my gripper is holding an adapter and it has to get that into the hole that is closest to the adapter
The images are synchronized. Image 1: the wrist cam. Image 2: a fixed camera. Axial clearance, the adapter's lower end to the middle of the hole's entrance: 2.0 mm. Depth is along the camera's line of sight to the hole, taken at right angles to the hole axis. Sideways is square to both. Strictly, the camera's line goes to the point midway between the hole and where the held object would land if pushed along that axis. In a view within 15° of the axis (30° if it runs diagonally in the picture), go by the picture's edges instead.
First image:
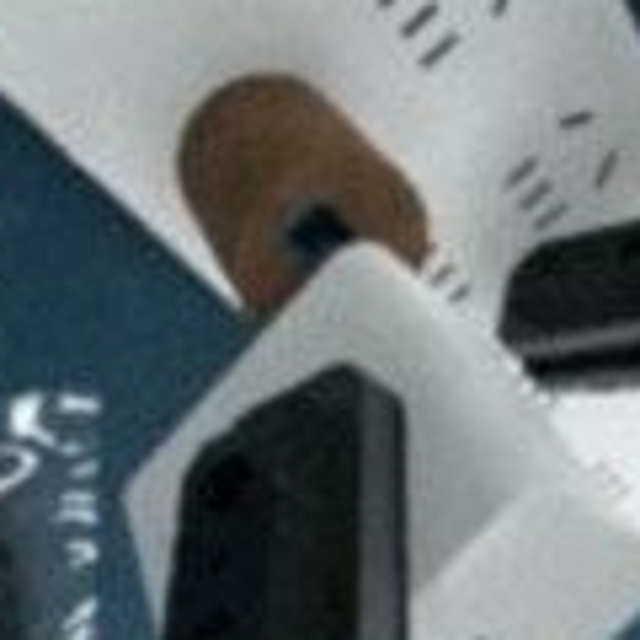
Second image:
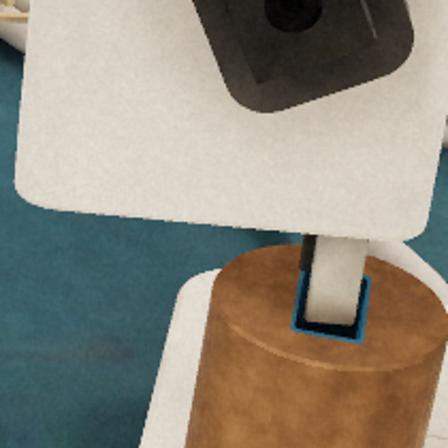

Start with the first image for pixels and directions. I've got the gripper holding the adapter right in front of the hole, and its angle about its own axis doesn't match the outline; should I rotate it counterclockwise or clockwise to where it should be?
Rotate it 8° clockwise.
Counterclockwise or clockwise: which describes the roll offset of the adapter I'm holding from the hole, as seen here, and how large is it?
Counterclockwise, 8°.
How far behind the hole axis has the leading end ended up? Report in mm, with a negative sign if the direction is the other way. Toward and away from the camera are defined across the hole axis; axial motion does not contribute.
2.4
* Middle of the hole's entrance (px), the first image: [334, 257]
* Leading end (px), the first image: [343, 277]
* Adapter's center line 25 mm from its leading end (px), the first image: [404, 370]
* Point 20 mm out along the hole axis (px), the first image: [384, 323]
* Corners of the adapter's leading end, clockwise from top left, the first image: [324, 235], [389, 286], [361, 317], [294, 267]
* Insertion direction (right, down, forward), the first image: [-0.40, -0.58, 0.71]
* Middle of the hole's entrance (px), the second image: [331, 303]
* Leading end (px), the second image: [325, 296]
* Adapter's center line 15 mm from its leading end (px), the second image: [342, 192]
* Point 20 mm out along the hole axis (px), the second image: [359, 165]
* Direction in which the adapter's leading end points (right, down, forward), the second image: [-0.10, 0.85, 0.52]
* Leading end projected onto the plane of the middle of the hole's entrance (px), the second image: [322, 310]
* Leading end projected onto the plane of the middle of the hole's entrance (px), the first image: [338, 271]
